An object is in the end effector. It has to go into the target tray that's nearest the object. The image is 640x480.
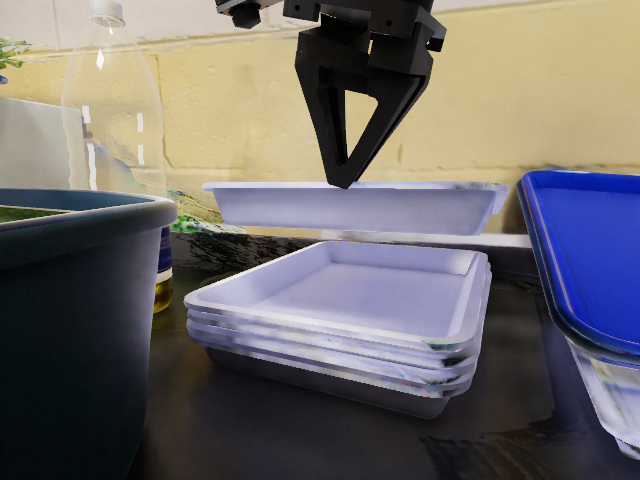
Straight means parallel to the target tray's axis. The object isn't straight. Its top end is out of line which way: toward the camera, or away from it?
away

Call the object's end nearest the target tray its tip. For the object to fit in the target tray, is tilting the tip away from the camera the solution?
Yes

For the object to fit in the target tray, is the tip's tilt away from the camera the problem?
No

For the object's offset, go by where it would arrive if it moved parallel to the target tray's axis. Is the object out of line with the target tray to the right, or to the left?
right

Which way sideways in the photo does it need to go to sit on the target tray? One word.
left

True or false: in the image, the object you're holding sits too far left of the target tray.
False
